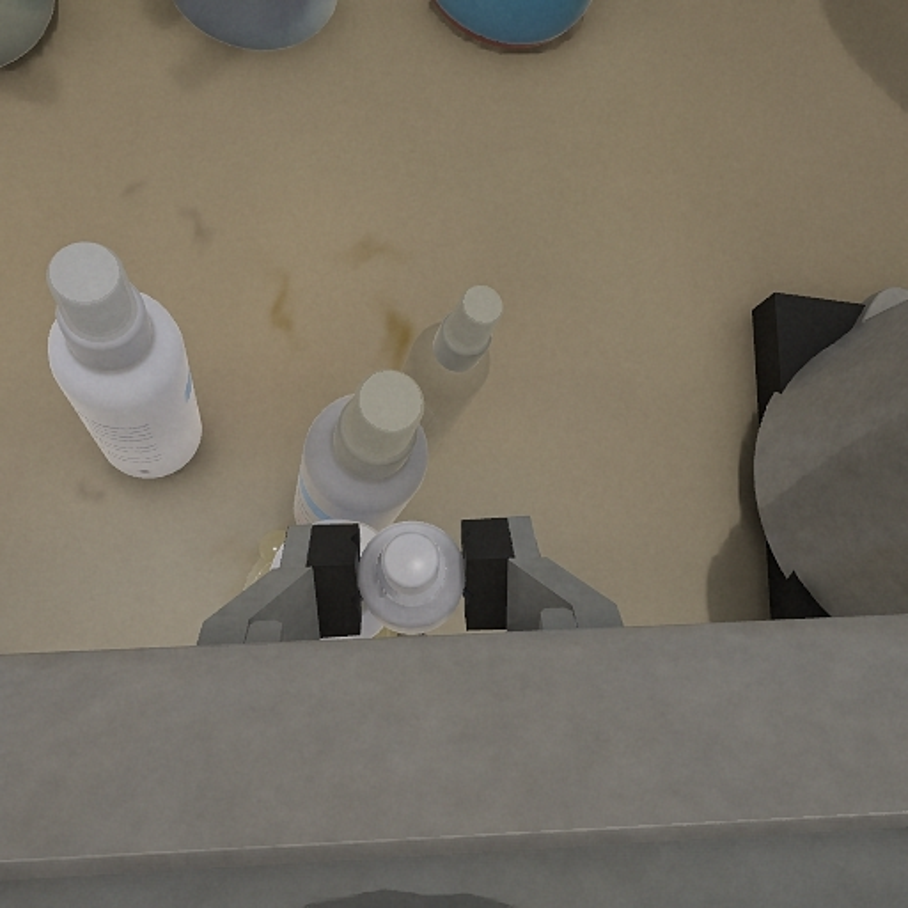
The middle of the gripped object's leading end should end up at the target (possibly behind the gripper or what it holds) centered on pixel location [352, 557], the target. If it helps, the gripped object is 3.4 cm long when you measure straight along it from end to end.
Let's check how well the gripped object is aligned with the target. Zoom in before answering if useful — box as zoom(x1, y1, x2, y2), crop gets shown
zoom(280, 470, 570, 760)
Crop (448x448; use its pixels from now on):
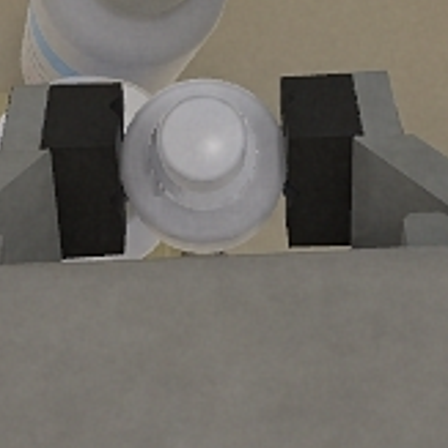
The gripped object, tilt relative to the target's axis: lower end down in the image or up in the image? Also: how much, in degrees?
0 degrees
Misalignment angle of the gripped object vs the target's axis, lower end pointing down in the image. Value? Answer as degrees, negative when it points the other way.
0
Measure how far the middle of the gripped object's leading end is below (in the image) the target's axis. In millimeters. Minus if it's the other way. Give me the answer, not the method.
7
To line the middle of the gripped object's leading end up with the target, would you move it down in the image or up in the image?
Up
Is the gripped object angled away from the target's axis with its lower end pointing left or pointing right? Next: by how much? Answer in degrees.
Right, 10 degrees
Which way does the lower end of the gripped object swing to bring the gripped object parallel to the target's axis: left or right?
Left
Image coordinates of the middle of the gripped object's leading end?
[204, 174]
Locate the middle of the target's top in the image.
[112, 134]
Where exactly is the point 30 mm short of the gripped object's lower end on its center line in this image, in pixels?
[202, 142]
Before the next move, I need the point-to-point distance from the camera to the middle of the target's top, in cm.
20.4 cm
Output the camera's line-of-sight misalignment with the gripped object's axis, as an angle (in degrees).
7 degrees
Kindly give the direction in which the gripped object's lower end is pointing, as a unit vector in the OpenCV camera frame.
[-0.04, 0.27, 0.96]
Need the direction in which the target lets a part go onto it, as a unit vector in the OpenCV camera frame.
[-0.21, 0.26, 0.94]
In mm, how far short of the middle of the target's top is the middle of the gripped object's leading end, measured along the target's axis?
Can't tell exactly when looking along the axis: about 0 to 21 mm. A look from the side would settle it.
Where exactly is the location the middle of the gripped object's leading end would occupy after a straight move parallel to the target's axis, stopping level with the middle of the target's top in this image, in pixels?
[191, 184]
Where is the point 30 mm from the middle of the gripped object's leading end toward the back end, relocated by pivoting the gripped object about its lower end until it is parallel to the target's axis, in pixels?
[246, 144]
